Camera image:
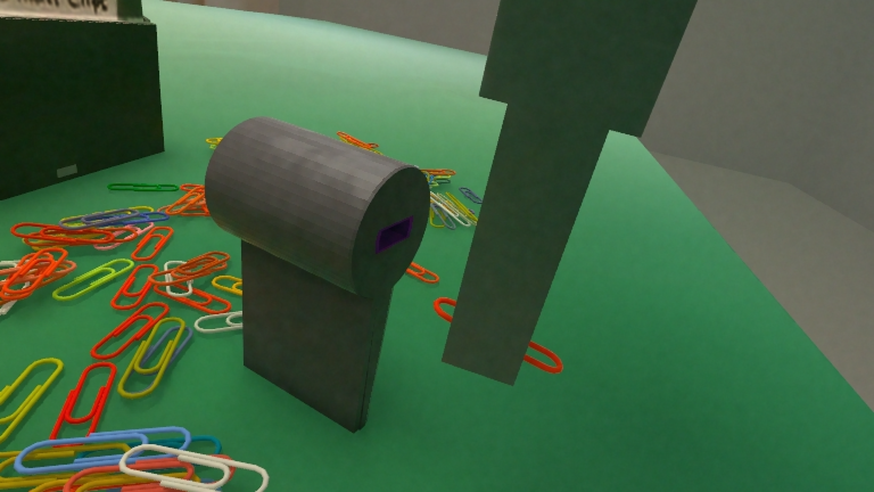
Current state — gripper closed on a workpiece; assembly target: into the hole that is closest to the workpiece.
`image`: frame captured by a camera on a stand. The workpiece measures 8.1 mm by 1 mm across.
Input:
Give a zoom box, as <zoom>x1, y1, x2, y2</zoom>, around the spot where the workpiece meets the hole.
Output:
<zoom>290, 170, 590, 470</zoom>
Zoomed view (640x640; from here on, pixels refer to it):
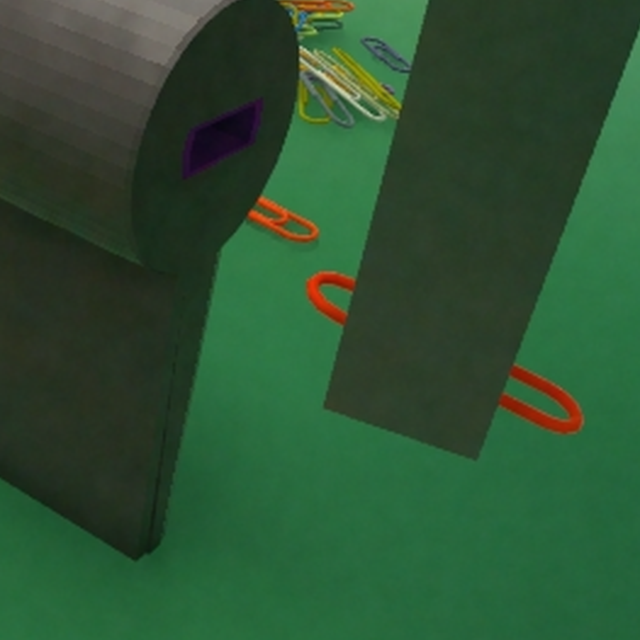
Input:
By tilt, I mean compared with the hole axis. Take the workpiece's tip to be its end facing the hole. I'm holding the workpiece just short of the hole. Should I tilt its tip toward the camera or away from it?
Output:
Away from the camera.
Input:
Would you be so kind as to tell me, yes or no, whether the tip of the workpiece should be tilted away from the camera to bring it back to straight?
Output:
Yes
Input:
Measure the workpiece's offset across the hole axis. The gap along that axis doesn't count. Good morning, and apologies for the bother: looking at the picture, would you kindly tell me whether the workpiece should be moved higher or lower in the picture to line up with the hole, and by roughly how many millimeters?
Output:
Higher, by 9.3 mm
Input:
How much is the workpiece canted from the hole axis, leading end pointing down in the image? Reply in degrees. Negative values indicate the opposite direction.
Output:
-3
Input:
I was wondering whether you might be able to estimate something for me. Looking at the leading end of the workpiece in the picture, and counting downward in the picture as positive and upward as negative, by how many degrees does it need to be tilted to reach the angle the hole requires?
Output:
+3°
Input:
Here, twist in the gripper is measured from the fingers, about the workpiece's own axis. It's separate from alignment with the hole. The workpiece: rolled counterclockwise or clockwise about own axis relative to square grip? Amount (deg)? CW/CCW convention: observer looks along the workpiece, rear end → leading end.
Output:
7 deg clockwise
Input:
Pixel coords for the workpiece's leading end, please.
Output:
(306, 280)
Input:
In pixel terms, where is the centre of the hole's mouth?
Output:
(223, 137)
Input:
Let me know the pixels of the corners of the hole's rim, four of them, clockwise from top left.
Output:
(193, 132), (257, 103), (250, 141), (187, 173)
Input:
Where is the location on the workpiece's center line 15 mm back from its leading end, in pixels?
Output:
(455, 355)
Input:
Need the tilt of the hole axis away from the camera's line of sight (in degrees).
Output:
63
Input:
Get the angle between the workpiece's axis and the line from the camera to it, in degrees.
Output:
89
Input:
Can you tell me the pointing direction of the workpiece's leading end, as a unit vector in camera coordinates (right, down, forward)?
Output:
[-0.89, -0.44, 0.06]
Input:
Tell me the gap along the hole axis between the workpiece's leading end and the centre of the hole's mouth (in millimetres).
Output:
13.6
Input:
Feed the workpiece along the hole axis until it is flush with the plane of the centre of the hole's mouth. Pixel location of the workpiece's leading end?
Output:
(184, 225)
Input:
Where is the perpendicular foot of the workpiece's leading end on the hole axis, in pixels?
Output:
(347, 187)
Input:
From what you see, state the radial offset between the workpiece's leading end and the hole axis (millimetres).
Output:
9.3
